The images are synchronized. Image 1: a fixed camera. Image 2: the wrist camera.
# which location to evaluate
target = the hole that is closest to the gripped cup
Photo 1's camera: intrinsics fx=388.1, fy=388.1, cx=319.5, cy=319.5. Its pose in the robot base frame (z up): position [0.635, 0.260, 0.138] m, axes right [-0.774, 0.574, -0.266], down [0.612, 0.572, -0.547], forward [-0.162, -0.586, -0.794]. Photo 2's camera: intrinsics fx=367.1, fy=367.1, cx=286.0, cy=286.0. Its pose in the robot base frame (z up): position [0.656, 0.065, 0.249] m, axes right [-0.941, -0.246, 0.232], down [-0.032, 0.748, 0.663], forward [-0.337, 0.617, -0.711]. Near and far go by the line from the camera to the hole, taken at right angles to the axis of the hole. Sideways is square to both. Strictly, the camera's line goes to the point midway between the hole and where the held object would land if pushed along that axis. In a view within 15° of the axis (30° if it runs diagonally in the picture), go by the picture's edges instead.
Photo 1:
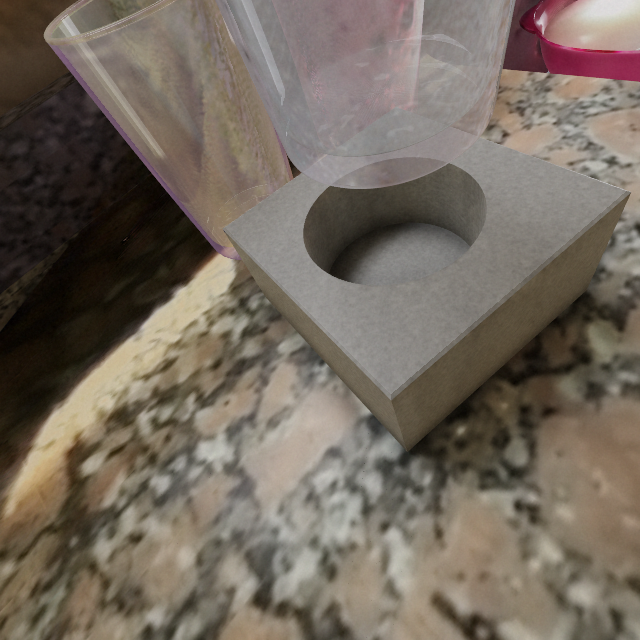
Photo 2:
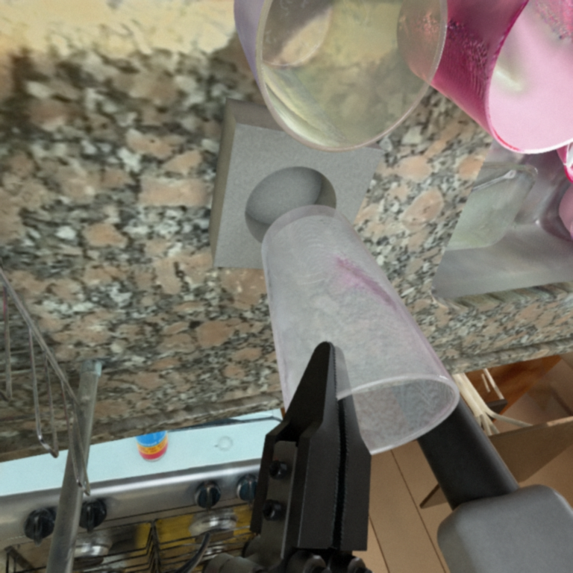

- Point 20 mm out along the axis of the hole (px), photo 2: [299, 228]
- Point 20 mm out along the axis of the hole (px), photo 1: [380, 163]
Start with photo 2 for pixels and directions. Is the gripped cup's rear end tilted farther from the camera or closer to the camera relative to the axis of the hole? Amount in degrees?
1° farther
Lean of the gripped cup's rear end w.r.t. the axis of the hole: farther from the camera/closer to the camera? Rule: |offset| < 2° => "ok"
ok
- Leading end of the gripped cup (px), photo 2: [306, 243]
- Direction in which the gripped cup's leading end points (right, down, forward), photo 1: [0.26, 0.50, 0.82]
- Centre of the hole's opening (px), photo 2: [291, 211]
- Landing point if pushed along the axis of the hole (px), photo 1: [396, 213]
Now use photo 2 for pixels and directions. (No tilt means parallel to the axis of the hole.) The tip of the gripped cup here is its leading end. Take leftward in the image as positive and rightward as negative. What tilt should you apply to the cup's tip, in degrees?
3°
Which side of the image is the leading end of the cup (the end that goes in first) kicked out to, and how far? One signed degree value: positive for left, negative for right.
-3°
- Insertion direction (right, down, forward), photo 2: [-0.23, -0.66, 0.71]
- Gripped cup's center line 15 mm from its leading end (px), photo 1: [376, 63]
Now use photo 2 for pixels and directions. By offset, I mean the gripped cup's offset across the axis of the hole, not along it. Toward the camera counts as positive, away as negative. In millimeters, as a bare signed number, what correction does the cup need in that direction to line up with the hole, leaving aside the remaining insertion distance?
3
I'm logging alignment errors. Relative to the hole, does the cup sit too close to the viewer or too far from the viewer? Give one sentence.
It sits too far from the viewer.
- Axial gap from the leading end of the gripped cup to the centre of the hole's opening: 33 mm
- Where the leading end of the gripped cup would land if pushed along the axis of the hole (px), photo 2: [293, 214]
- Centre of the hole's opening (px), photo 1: [389, 214]
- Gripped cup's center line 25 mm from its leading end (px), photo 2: [317, 271]
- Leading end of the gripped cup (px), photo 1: [383, 121]
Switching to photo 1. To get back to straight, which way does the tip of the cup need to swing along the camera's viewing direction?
Toward the camera
